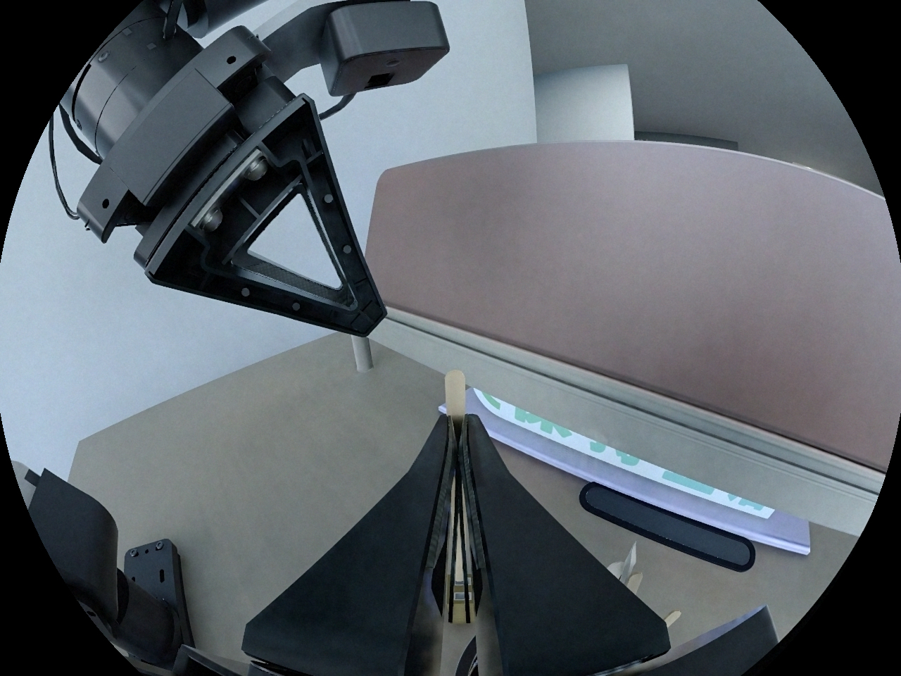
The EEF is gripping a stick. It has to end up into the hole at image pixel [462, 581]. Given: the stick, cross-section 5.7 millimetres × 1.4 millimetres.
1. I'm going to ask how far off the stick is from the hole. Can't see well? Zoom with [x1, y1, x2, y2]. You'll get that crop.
[420, 530, 520, 630]
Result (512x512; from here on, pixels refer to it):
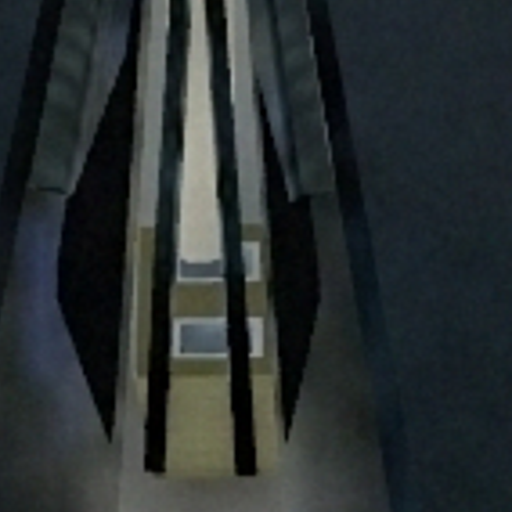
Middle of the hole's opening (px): (215, 262)
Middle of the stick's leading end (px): (205, 256)
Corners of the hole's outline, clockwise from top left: (179, 248), (251, 246), (251, 276), (179, 278)
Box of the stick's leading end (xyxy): [183, 248, 228, 264]
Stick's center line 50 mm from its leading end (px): (200, 50)
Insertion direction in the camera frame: [0.04, 0.91, 0.41]
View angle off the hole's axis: 21°
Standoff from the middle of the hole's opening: 17.2 mm
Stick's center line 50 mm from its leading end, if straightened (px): (196, 61)
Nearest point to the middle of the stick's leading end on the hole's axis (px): (213, 212)
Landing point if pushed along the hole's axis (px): (207, 304)
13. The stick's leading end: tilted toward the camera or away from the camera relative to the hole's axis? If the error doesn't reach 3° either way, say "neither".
neither
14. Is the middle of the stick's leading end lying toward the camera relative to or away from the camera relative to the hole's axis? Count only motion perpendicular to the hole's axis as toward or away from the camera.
Toward
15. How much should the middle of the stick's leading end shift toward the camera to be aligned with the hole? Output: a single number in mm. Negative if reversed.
-5.9
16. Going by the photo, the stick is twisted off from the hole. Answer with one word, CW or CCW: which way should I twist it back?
CW
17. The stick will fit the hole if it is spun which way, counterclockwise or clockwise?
clockwise
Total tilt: 1°
